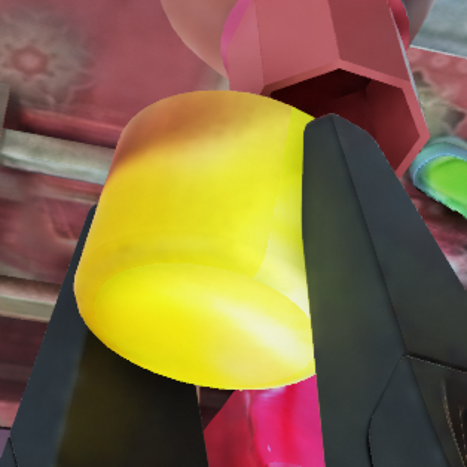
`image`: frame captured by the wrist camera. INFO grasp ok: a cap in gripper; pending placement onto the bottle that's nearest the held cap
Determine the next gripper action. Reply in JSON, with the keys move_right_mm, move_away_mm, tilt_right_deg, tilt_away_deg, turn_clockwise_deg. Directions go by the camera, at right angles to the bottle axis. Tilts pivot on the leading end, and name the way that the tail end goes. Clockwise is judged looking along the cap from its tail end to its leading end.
{"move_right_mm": 13.7, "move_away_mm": 3.8, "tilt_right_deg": 13, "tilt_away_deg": -6, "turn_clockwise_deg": 0}
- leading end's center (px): [238, 166]
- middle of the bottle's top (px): [332, 139]
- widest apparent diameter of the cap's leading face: 236 px
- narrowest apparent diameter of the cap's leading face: 150 px
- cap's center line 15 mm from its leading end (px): [220, 253]
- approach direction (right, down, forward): [-0.02, -0.68, 0.73]
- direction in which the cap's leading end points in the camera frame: [0.18, -0.76, 0.63]
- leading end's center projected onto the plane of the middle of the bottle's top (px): [236, 131]
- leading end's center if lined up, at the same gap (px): [338, 173]
